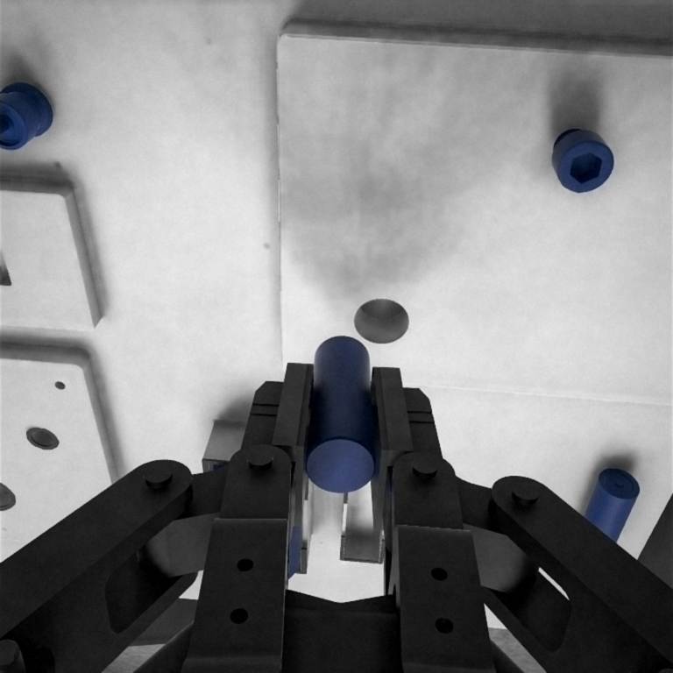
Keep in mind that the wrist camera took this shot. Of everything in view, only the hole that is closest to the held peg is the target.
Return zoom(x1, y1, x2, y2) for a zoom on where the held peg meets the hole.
zoom(220, 220, 530, 530)
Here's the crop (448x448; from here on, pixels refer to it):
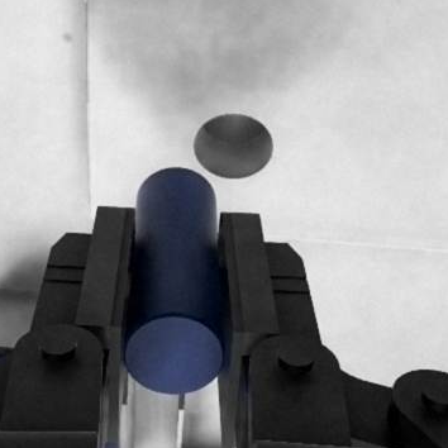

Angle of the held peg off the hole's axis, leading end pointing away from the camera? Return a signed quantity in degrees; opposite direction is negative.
9

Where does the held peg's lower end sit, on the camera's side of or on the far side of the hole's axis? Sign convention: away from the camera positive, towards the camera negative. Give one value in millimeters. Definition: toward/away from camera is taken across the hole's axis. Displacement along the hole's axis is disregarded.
2.9

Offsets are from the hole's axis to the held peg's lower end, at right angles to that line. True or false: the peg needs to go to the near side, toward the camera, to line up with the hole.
True

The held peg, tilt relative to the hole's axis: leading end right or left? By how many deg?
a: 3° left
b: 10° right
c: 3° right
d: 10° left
a

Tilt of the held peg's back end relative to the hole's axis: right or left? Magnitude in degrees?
3° right
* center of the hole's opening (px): (233, 147)
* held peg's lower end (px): (176, 201)
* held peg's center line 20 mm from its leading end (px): (175, 255)
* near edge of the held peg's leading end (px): (178, 166)
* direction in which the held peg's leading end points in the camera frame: [0.01, -0.46, 0.89]
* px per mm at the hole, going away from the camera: 3.8
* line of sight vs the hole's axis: 35°

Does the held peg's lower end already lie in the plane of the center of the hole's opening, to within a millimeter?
no
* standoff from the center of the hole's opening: 16.4 mm
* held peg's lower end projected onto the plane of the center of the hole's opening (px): (181, 154)
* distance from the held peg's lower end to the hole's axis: 11.4 mm
